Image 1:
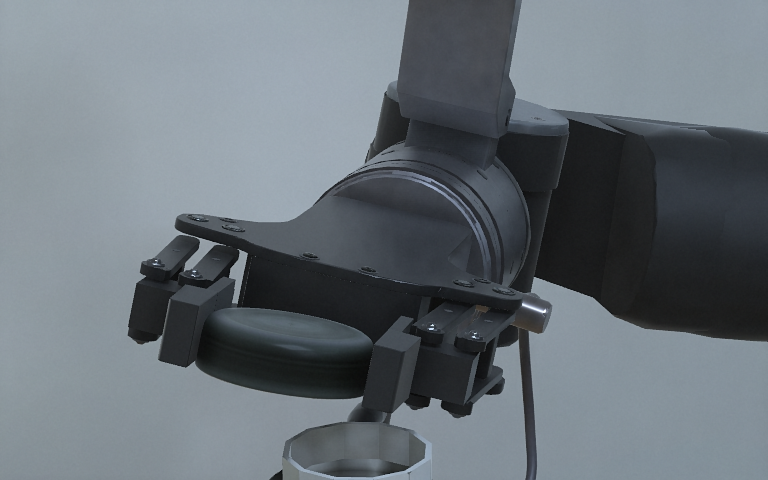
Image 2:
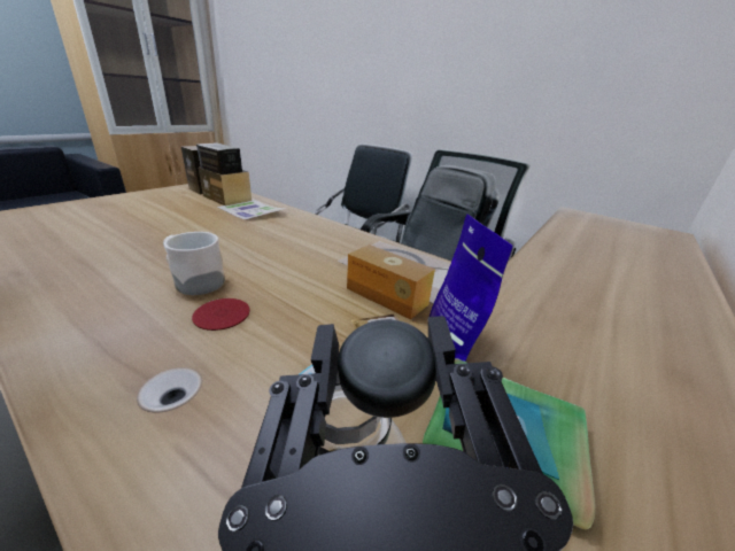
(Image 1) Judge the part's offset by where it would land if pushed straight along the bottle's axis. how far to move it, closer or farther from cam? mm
closer, 4 mm

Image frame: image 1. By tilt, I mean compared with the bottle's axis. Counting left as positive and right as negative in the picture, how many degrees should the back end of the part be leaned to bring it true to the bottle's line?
10°

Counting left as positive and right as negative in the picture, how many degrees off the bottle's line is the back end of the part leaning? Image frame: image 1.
-10°

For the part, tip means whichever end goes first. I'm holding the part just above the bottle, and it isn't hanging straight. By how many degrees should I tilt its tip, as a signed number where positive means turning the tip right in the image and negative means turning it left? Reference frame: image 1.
10°

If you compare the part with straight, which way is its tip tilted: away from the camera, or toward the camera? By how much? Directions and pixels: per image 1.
Toward the camera, 11 degrees

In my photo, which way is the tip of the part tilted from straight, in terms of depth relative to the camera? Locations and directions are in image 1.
Toward the camera

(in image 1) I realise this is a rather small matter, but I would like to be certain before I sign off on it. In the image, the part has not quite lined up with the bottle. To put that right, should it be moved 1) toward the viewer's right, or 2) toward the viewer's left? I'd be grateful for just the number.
1
